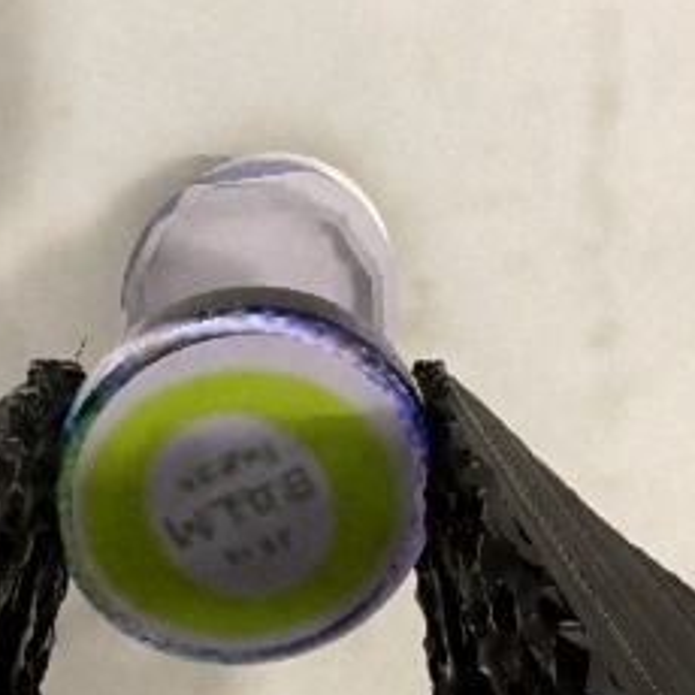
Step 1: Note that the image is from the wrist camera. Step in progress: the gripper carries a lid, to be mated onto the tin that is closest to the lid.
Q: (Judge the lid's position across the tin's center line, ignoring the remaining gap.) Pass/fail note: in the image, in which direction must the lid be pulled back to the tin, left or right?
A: Left
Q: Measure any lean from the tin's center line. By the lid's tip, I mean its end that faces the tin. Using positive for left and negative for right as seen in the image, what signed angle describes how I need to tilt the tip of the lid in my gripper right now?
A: -7°
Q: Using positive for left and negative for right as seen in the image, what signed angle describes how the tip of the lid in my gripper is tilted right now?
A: 7°
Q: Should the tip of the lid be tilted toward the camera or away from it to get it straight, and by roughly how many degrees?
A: Away from the camera, 5°
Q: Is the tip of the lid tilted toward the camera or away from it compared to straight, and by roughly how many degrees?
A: Toward the camera, 5°
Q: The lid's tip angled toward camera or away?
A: toward
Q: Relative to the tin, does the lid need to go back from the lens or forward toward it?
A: Forward toward the lens, 10 mm.
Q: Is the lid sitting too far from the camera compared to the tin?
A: Yes
